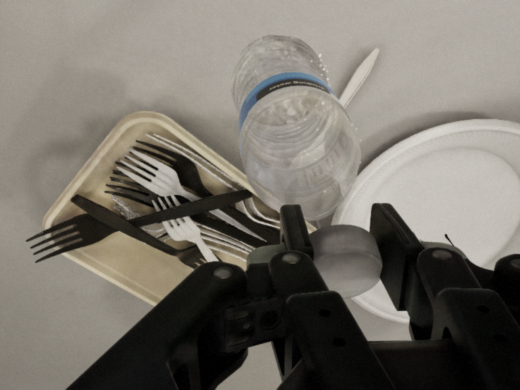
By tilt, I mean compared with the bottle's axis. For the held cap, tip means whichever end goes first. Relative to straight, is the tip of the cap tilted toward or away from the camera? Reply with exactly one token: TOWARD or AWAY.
TOWARD
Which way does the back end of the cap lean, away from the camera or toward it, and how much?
Away from the camera, 13 degrees.
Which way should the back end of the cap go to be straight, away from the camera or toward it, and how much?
Toward the camera, 13 degrees.
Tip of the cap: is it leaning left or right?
Right.
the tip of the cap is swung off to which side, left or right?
right
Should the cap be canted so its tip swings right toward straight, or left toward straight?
Left
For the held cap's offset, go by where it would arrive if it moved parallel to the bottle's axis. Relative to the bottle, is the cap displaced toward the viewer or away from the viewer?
Toward the viewer
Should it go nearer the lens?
No
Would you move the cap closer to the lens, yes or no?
No
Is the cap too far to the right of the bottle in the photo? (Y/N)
Y
